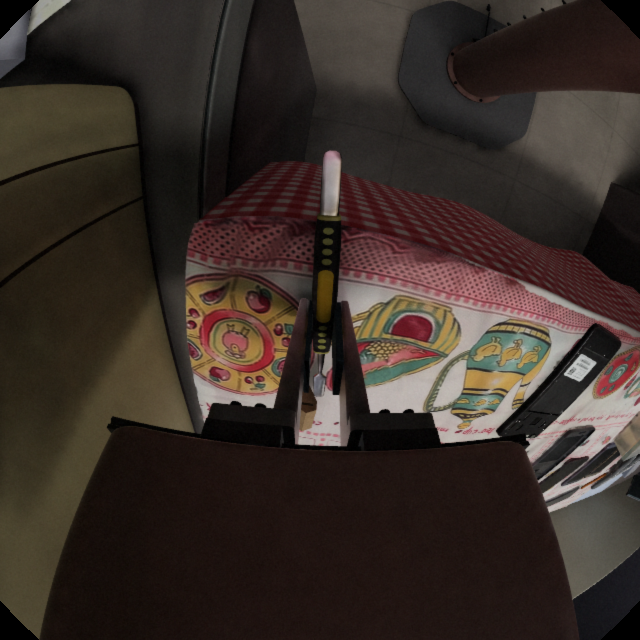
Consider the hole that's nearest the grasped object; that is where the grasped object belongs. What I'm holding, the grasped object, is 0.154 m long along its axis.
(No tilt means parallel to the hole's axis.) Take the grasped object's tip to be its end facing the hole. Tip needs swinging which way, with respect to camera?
Toward the camera.
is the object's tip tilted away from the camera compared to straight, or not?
yes
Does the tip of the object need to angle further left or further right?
Further left
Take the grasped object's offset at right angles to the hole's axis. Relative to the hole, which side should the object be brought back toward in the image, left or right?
Left
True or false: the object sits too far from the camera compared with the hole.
True
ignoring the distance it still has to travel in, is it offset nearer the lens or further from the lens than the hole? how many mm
further from the lens, 8 mm
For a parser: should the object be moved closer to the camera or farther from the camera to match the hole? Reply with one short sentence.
It should be moved closer to the camera.
